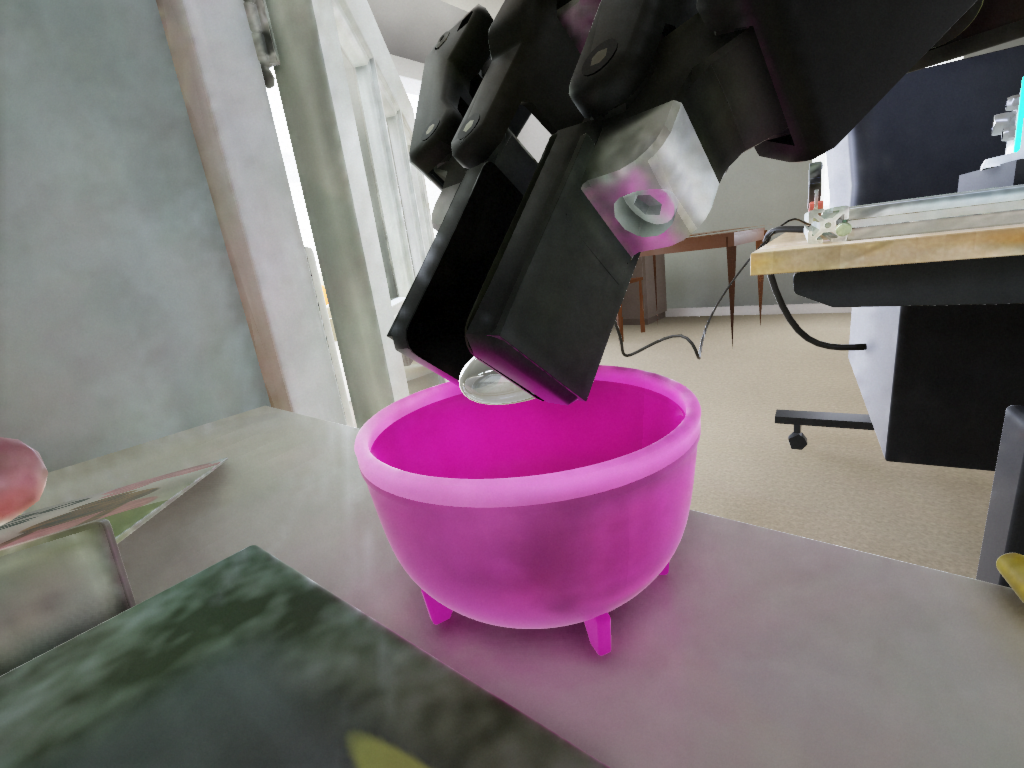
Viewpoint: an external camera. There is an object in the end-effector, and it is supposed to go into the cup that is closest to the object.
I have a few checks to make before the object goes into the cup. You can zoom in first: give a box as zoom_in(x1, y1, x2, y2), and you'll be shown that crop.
zoom_in(230, 90, 840, 700)
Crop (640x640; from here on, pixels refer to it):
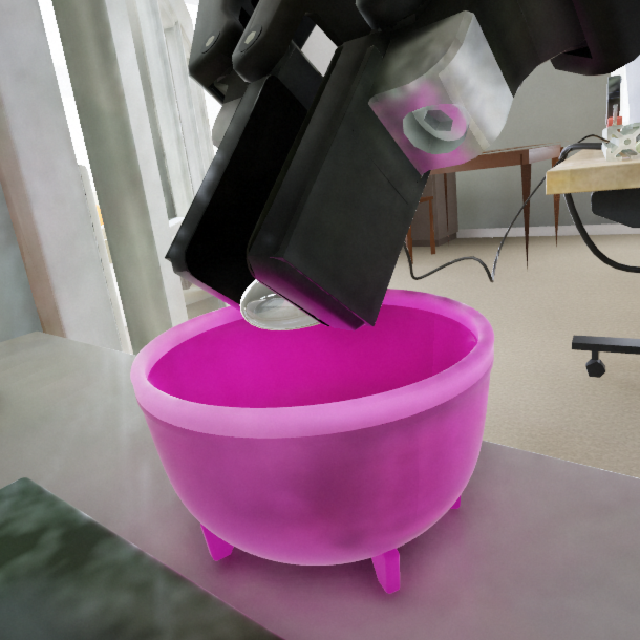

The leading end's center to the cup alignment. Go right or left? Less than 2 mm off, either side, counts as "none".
none

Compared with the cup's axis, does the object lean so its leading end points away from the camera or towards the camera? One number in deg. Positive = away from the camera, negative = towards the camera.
2

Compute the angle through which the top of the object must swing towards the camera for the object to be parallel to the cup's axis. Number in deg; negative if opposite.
-2
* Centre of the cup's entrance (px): (308, 332)
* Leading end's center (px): (301, 314)
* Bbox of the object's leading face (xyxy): [247, 296, 356, 335]
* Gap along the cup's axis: 3 mm
